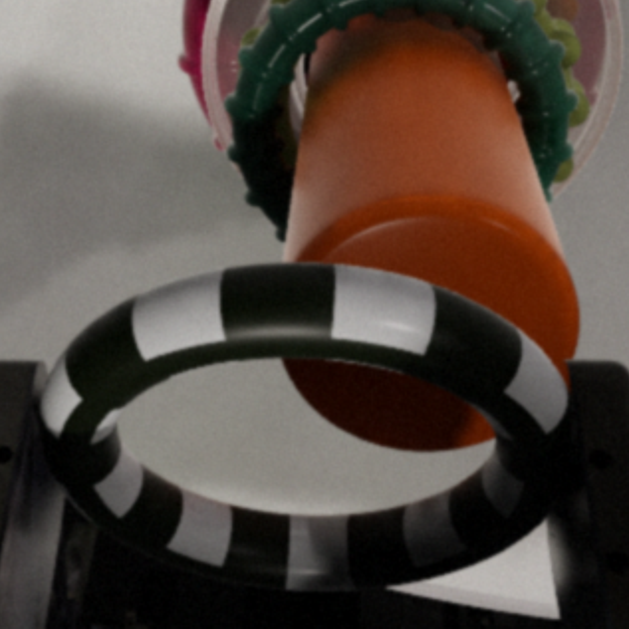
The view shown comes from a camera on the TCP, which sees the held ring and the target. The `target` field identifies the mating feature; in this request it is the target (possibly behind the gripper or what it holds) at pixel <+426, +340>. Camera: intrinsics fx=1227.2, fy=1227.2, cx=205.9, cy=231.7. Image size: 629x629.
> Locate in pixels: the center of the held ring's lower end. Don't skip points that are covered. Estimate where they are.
(304, 411)

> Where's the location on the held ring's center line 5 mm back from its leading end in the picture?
(303, 449)

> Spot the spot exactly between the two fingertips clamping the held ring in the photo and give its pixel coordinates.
(304, 375)

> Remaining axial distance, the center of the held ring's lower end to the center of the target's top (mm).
23.1 mm

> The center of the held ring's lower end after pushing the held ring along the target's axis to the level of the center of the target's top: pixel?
(311, 307)

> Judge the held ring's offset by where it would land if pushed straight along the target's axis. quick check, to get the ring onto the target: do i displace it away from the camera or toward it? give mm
away from the camera, 5.1 mm

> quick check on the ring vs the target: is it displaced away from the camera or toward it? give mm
toward the camera, 5.1 mm

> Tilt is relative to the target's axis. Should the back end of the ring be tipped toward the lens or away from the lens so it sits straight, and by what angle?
Toward the lens, 21.2°

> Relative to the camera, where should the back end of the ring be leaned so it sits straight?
Toward the camera
